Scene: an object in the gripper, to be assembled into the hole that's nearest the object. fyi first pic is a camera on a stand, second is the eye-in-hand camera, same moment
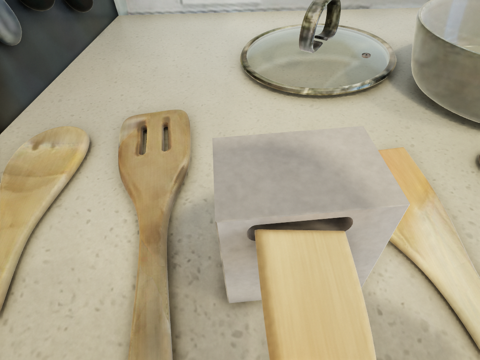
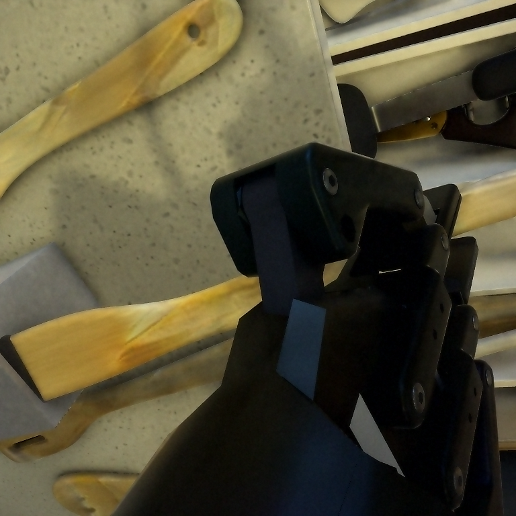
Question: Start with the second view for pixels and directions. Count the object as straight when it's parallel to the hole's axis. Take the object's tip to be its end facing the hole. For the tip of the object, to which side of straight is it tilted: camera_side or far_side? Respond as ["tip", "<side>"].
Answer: ["tip", "camera_side"]

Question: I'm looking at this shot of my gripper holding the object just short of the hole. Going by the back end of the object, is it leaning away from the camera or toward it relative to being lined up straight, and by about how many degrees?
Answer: Away from the camera, 7°

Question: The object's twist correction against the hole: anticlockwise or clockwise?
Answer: The twist correction is anticlockwise.

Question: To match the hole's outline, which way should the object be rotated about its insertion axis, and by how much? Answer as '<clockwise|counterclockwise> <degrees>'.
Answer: counterclockwise 13

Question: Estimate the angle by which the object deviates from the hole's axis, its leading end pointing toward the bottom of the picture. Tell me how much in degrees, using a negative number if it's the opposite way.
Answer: 4

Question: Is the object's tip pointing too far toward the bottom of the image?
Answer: Yes
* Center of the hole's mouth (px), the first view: (299, 229)
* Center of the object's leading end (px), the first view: (300, 230)
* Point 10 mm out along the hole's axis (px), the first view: (305, 251)
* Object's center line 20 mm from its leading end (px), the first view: (311, 281)
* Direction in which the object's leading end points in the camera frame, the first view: [-0.08, -0.81, 0.58]
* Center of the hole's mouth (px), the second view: (27, 369)
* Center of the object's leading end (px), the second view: (28, 368)
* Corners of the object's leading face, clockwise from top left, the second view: (6, 338), (14, 333), (49, 397), (43, 403)
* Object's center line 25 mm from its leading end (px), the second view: (67, 353)
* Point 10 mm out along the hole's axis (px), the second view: (41, 365)
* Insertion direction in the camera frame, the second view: [-0.87, 0.29, 0.39]
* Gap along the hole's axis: 1 mm
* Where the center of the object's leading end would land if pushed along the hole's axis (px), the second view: (27, 368)
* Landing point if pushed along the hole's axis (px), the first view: (300, 229)

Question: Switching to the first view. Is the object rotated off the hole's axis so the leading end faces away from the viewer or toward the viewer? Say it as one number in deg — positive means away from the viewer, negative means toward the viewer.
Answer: -8

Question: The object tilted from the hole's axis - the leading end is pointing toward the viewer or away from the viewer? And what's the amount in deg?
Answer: Toward, 8°

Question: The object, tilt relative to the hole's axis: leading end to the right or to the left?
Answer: Right

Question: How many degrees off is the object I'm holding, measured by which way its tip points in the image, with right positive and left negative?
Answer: 2°
